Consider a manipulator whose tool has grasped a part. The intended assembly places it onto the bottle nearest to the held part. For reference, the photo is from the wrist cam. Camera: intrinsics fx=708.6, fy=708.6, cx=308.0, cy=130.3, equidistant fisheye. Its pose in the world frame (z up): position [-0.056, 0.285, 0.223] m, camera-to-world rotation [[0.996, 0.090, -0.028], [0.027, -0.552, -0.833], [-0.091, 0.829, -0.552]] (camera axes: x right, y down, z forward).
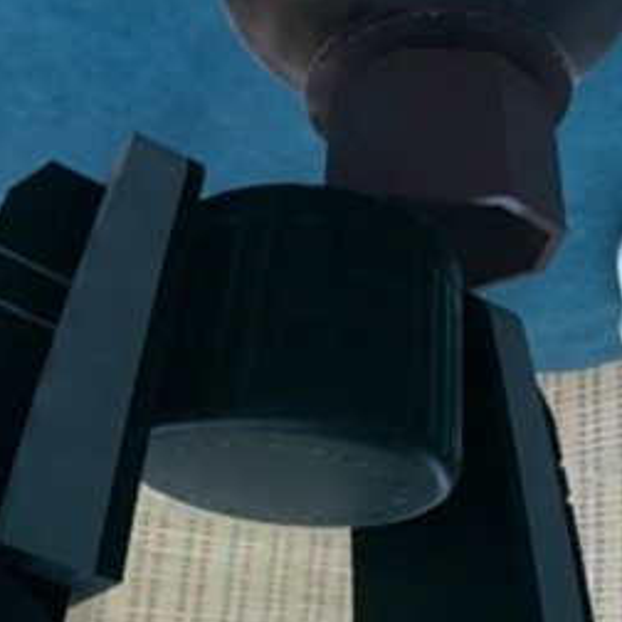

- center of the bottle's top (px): (440, 252)
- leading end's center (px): (303, 289)
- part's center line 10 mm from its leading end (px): (291, 383)
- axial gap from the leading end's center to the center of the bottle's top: 5.0 mm
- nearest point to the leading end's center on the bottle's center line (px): (440, 300)
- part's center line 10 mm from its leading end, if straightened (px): (293, 390)
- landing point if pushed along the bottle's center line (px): (308, 241)
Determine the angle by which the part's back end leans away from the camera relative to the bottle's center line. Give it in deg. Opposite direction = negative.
-11.9
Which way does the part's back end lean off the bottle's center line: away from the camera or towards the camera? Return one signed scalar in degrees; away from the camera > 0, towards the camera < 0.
-11.9
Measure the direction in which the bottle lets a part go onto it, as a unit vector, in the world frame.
[0.00, 0.00, -1.00]
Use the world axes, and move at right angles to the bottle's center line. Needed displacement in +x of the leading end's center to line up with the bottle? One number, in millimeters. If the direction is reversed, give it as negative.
13.2
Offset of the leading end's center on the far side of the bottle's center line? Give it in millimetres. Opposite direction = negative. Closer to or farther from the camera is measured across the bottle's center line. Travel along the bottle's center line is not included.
-1.2
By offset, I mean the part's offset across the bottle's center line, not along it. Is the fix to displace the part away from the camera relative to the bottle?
Yes
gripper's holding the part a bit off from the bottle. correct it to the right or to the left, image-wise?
to the right
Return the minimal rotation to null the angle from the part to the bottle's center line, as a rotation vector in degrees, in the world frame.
[12, 1, 0]
